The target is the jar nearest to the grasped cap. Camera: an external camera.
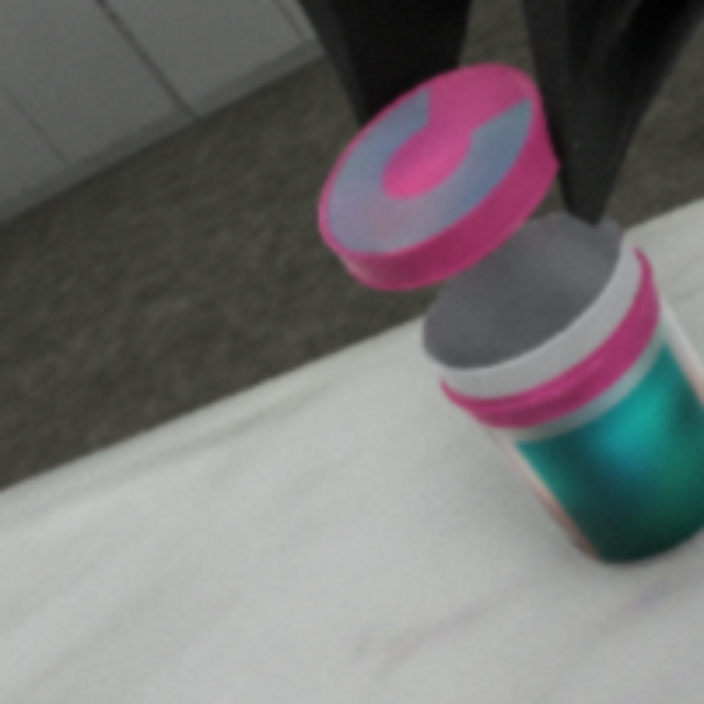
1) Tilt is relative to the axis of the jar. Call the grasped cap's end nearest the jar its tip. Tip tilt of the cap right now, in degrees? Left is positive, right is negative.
-4°

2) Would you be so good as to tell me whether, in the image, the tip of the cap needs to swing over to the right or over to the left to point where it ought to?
It needs to swing 4° over to the left.

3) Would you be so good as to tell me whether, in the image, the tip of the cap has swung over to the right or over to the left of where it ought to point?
It has swung 4° over to the right.

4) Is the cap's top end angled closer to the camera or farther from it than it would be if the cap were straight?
It's angled closer to the camera.

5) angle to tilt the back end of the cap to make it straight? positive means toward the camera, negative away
-9°

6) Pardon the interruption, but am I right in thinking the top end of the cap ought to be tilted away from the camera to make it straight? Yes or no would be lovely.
Yes
